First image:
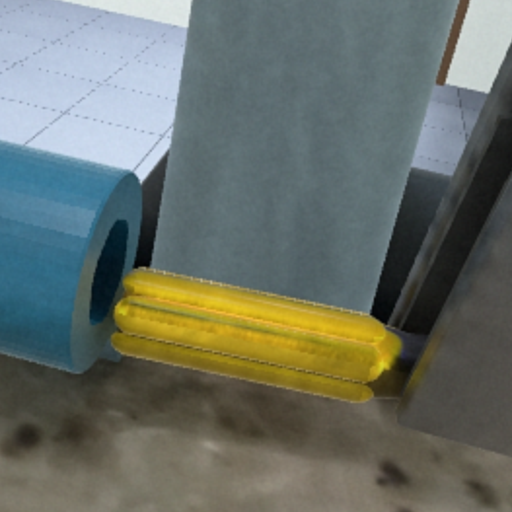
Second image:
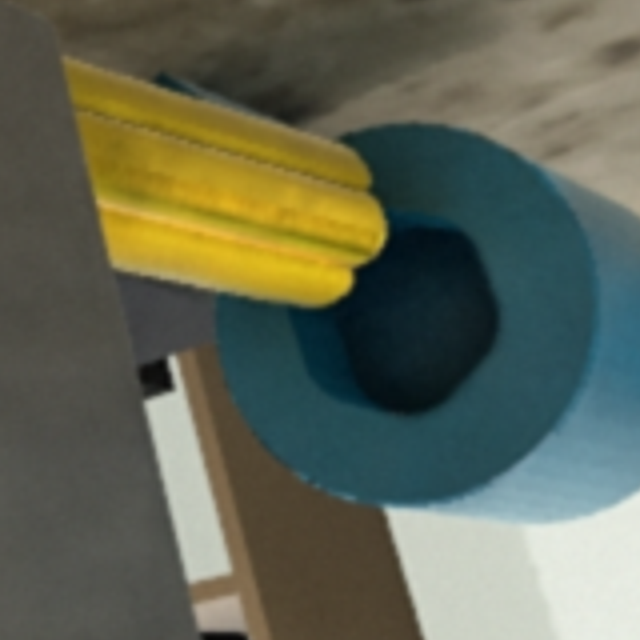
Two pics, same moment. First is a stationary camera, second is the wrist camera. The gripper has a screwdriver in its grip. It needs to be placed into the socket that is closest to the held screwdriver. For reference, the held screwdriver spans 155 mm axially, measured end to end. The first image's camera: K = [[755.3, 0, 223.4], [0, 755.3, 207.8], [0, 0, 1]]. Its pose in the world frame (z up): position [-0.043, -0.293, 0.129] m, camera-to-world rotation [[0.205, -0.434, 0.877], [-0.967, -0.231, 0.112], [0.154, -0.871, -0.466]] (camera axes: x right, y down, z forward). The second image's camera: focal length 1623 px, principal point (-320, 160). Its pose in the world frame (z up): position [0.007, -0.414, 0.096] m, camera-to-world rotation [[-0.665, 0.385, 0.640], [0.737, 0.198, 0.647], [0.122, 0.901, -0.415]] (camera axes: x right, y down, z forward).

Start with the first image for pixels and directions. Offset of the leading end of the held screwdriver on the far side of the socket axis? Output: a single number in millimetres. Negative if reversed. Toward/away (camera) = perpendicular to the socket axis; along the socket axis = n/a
8.6
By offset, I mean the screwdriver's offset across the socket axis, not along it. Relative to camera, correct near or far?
Near
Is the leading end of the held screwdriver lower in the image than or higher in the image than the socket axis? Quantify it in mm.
5.8 mm lower
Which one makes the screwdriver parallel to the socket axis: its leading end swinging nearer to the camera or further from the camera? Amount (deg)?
6° further
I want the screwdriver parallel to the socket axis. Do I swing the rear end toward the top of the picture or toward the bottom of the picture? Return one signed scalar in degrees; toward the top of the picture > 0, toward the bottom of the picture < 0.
-2
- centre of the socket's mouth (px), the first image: (109, 271)
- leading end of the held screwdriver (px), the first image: (119, 306)
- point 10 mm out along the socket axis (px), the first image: (163, 285)
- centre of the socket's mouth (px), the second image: (388, 309)
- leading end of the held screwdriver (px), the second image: (317, 227)
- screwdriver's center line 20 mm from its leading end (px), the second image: (189, 193)
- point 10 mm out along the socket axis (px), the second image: (339, 294)
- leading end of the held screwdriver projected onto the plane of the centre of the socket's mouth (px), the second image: (324, 229)
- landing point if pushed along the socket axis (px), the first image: (111, 304)
